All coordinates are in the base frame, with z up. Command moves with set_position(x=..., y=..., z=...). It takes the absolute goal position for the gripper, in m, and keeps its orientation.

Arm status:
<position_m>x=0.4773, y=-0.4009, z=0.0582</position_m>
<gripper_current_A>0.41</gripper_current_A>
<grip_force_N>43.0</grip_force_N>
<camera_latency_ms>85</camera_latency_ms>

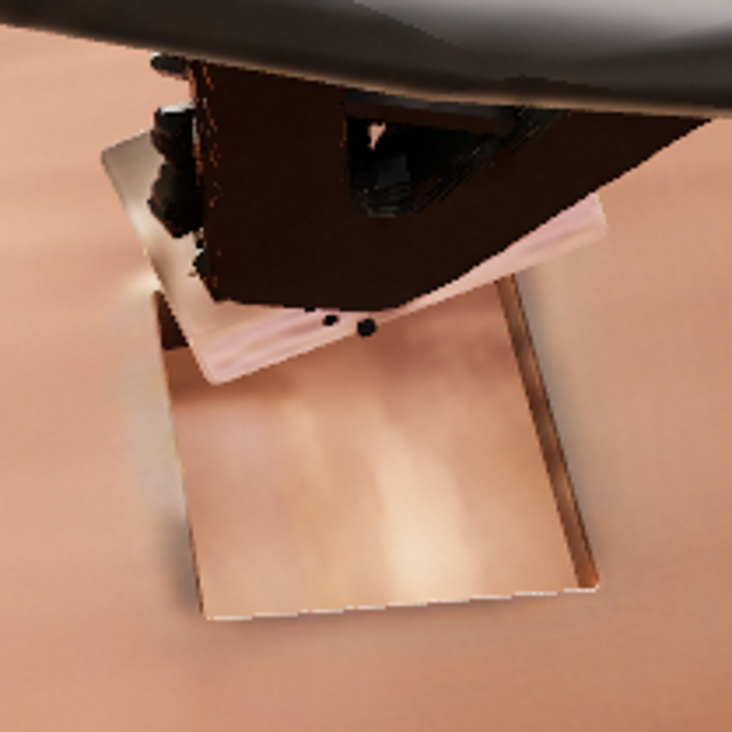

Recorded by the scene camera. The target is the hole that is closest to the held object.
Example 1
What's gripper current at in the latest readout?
0.41 A

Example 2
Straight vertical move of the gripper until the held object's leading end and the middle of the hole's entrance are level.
set_position(x=0.4773, y=-0.4009, z=0.0297)

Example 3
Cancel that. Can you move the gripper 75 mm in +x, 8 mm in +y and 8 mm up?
set_position(x=0.5523, y=-0.3929, z=0.0662)
